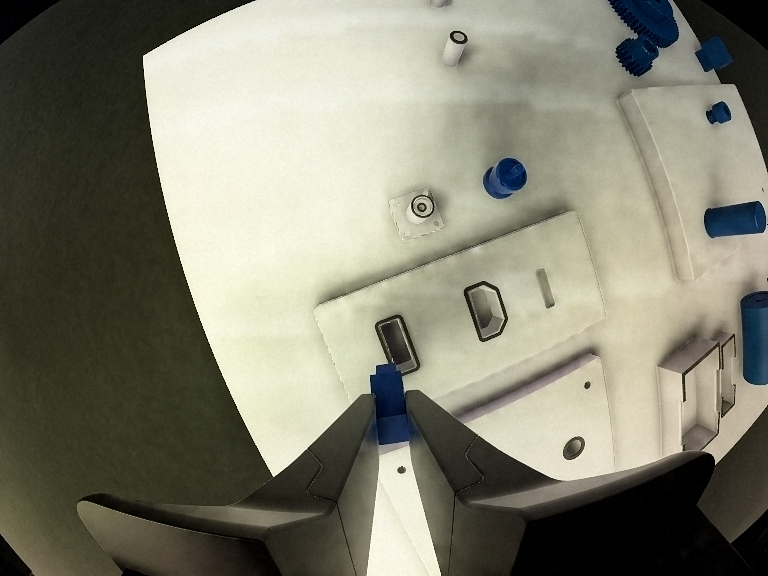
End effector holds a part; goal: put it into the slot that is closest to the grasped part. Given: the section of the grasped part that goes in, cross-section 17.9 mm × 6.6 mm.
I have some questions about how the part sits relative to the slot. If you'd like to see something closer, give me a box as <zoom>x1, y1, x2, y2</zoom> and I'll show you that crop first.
<zoom>300, 300, 480, 480</zoom>
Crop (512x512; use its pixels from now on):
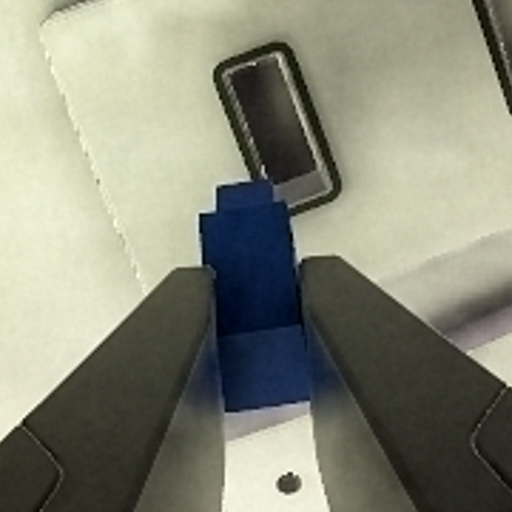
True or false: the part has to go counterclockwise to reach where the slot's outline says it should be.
True.
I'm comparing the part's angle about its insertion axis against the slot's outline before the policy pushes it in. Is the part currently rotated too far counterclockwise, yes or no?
No.
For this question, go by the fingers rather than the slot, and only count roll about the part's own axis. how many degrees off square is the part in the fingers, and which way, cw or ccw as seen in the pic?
6° ccw
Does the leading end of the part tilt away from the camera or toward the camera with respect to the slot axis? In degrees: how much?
9° toward
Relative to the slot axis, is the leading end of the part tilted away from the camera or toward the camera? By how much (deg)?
9° toward
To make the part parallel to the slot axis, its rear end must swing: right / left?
Right
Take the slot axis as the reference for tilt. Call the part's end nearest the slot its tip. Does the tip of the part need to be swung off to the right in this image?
No.
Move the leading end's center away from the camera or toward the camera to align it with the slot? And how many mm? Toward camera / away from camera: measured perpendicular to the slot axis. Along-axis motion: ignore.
10 mm toward
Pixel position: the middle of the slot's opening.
[278, 132]
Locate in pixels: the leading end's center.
[256, 247]
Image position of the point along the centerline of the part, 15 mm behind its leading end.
[259, 313]
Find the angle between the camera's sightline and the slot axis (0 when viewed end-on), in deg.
13
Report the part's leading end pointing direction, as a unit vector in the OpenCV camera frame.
[-0.01, -0.21, 0.98]
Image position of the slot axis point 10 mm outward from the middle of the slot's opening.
[286, 149]
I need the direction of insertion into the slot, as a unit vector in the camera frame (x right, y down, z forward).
[-0.05, -0.04, 1.00]
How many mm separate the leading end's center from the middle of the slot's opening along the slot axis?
Can't tell exactly when looking along the axis: probably 10 to 24 mm. A side view would settle it.
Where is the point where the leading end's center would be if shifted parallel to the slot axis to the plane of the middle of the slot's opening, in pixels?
[250, 217]
